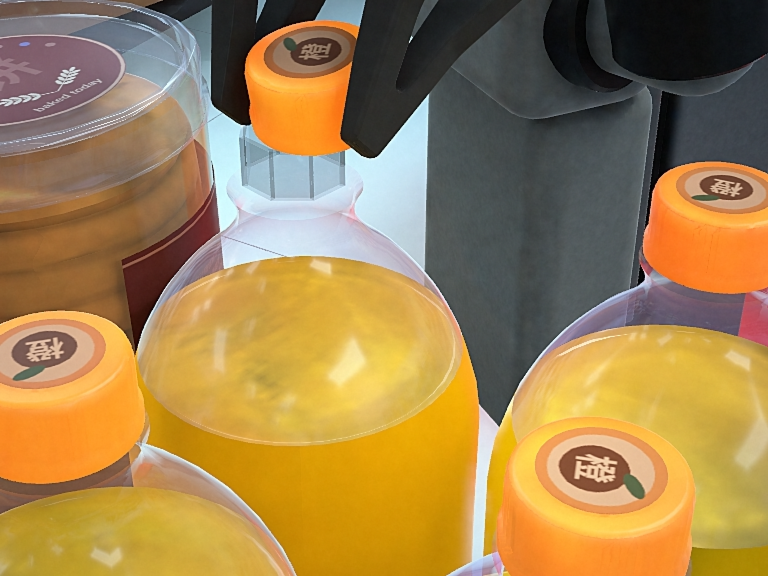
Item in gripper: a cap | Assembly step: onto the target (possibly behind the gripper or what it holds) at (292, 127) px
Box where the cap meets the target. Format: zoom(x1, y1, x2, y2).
zoom(190, 0, 480, 290)
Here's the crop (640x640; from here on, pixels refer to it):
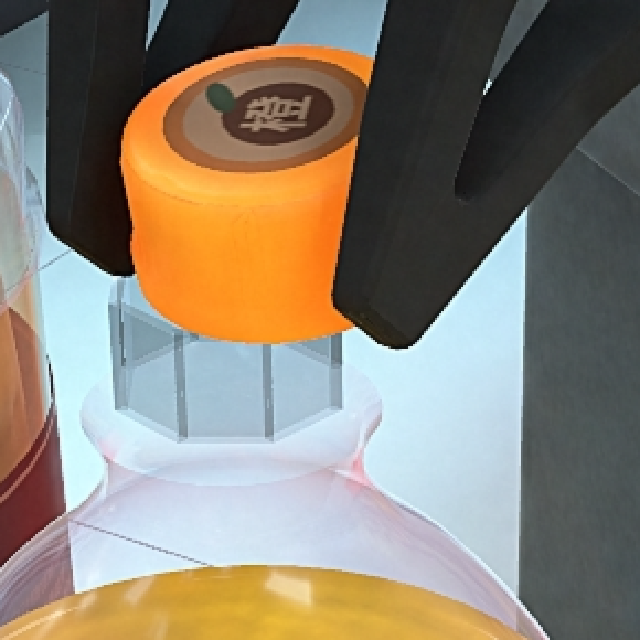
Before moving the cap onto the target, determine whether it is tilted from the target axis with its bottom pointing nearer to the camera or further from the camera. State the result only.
Further
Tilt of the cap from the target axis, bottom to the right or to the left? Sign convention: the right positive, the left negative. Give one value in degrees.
6
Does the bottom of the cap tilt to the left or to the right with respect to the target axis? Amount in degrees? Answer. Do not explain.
6 deg right
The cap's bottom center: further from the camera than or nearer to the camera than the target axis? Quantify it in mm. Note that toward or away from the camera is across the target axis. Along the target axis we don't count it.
8.1 mm nearer
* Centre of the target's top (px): (226, 281)
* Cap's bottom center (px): (289, 251)
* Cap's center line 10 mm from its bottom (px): (276, 168)
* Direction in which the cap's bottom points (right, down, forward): [0.10, 0.74, 0.67]
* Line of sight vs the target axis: 64 deg
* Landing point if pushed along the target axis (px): (290, 315)
